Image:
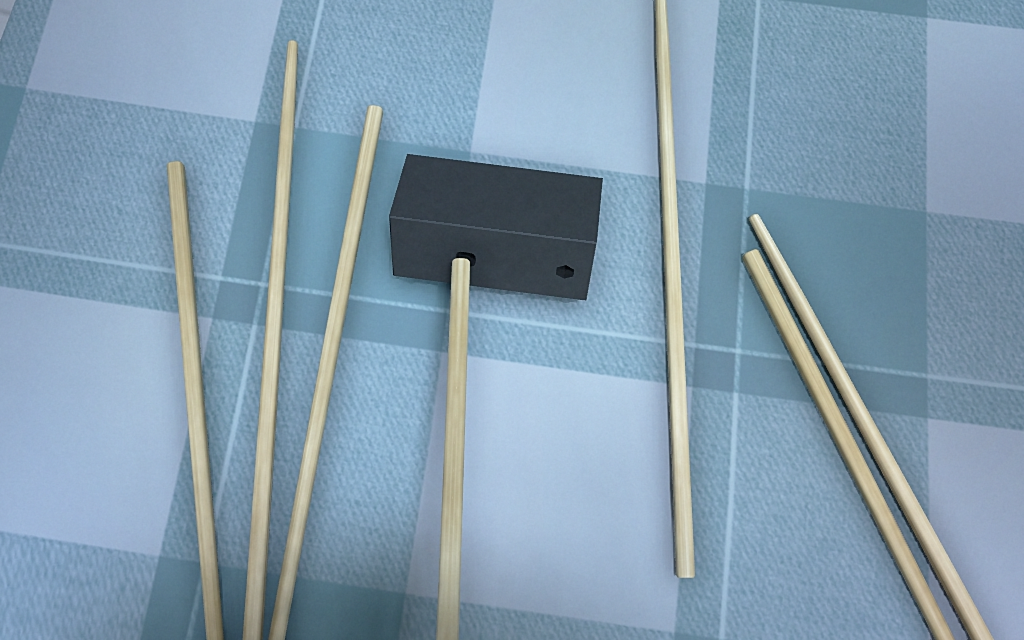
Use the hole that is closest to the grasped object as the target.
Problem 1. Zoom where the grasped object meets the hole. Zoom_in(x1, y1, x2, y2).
zoom_in(400, 190, 530, 320)
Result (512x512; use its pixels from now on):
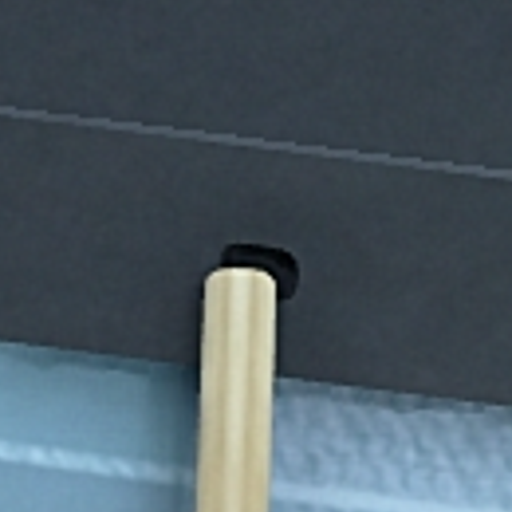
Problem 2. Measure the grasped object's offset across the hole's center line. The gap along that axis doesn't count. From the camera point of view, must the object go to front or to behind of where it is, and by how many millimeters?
To behind, 6.3 mm
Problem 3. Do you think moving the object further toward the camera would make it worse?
Yes
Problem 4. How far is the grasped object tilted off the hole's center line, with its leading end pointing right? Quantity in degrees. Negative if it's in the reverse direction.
-7.3
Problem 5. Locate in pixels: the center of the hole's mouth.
(258, 272)
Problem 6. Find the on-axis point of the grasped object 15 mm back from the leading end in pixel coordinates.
(234, 445)
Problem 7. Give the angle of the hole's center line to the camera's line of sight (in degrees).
48.0°
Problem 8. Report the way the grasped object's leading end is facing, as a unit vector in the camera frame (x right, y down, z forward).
[-0.01, -0.77, 0.63]
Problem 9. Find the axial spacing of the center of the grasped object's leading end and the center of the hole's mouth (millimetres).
7.6 mm
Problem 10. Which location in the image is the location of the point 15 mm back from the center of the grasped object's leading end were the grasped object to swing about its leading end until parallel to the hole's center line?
(207, 444)
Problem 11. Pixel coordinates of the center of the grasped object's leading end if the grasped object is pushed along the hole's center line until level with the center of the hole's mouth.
(256, 214)
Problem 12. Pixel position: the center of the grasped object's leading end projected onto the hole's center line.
(242, 346)
